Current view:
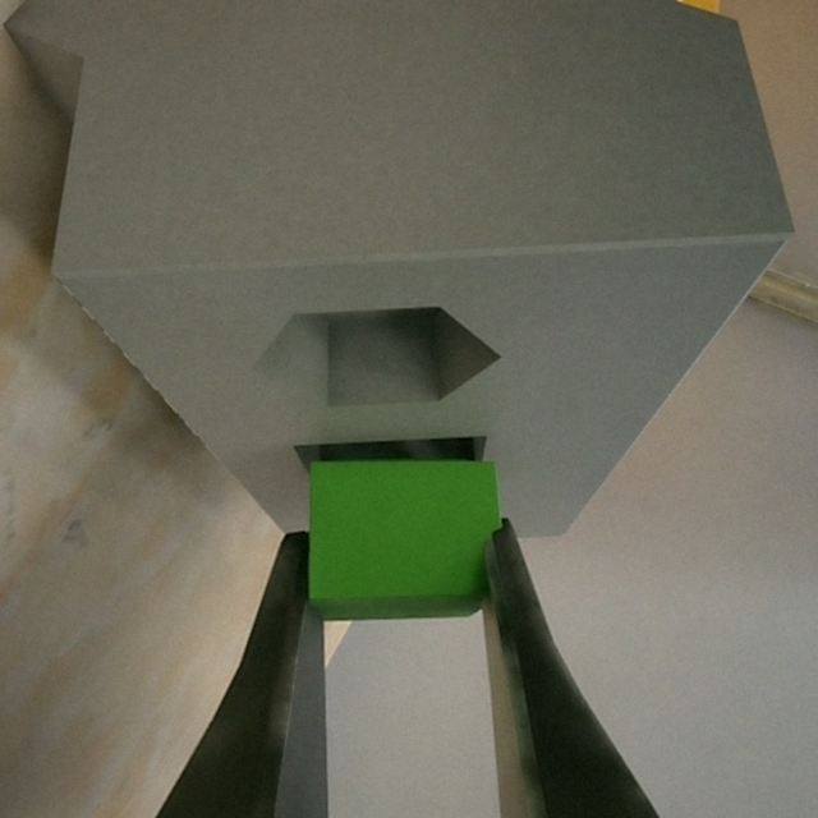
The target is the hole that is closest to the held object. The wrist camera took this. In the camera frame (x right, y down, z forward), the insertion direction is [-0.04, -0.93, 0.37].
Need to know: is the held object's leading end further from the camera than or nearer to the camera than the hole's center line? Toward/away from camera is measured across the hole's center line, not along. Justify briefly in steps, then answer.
Leading end at [394, 479], hole at [394, 469]
Gap along the axis ≈ 2.6 mm
Pushed straight in, it lands at [394, 466]
Its miss has a component of 2.5 px nearer to the camera
Scale that way ≈ 1.55 px/mm
Offset = 2.5 / 1.55 = 1.6 mm
Answer: Nearer

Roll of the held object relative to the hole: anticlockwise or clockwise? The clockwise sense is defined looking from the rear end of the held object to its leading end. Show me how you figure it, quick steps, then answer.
Across its leading end, its midline runs from [324, 480] to [463, 479]
Matched to the hole, that would run from [325, 483] to [464, 476]
So it's rolled about 9° clockwise
Answer: Clockwise

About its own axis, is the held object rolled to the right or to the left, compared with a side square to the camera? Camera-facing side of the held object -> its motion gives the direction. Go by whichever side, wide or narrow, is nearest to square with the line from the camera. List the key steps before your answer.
Across its leading end, its midline runs from [324, 480] to [463, 479]
Square to the camera, that would run from [324, 482] to [464, 477]
So it's rolled about 6° to the right
Answer: Right

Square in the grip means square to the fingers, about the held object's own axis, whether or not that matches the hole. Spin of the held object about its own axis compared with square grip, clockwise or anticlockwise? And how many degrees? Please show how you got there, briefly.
Across its leading end, its midline runs from [324, 480] to [463, 479]
Square in the fingers, that would run from [325, 483] to [464, 476]
So it's rolled about 9° clockwise
Answer: 9° clockwise

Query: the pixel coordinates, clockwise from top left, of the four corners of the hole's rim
[292, 445], [487, 435], [477, 488], [320, 495]

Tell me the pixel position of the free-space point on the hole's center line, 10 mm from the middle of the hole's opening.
[396, 520]

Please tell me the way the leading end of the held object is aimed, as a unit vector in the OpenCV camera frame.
[-0.04, -0.93, 0.38]

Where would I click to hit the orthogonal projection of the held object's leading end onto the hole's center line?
[395, 482]
